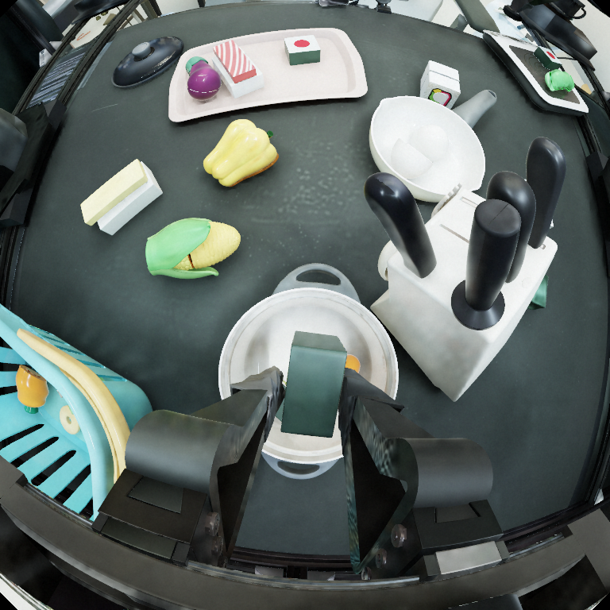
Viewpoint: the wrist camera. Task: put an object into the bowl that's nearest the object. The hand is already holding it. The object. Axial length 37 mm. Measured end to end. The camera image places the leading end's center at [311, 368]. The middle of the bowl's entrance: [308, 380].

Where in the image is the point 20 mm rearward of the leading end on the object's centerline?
[311, 381]
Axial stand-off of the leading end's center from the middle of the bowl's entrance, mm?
Can't tell exactly from nearly end-on: roughly 28 to 48 mm. A side view would settle it.
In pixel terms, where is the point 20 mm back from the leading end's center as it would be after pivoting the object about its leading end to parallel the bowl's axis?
[311, 375]
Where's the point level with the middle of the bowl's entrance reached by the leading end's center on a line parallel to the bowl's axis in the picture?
[310, 360]
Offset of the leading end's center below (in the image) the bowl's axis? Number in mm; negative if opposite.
-12.6
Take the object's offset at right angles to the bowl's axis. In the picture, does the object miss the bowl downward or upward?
It misses upward in the picture.
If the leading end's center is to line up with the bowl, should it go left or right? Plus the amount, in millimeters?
1.3 mm left
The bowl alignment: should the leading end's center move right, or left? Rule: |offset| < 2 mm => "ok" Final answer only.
ok
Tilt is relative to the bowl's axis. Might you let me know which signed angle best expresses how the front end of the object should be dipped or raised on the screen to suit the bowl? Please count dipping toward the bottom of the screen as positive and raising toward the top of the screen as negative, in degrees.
+8°
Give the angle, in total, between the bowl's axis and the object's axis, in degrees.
8
